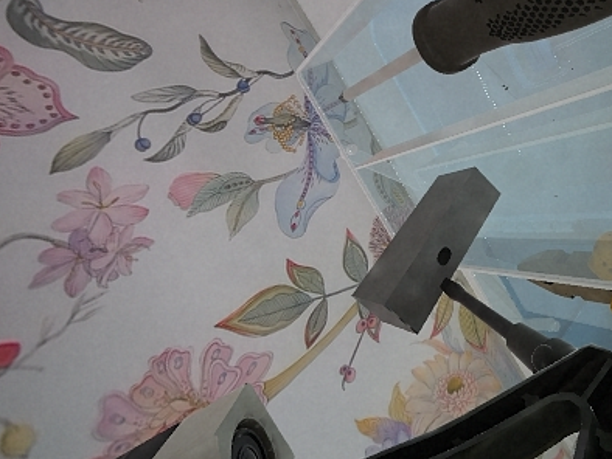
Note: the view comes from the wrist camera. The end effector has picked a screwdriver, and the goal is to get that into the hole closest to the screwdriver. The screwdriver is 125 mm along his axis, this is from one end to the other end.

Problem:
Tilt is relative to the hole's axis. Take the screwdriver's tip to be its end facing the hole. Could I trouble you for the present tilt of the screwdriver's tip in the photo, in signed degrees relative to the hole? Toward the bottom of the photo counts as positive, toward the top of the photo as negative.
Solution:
-12°
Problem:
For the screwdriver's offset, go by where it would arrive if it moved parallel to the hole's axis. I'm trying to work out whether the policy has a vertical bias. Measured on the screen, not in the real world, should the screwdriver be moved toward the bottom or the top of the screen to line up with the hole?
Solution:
Top
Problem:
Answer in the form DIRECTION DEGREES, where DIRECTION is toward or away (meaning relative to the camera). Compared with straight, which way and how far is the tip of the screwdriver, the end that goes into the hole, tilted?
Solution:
away 6
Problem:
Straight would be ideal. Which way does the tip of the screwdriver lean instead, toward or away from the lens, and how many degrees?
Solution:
Away from the lens, 6°
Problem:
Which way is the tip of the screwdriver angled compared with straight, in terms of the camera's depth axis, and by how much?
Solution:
Away from the camera, 6°
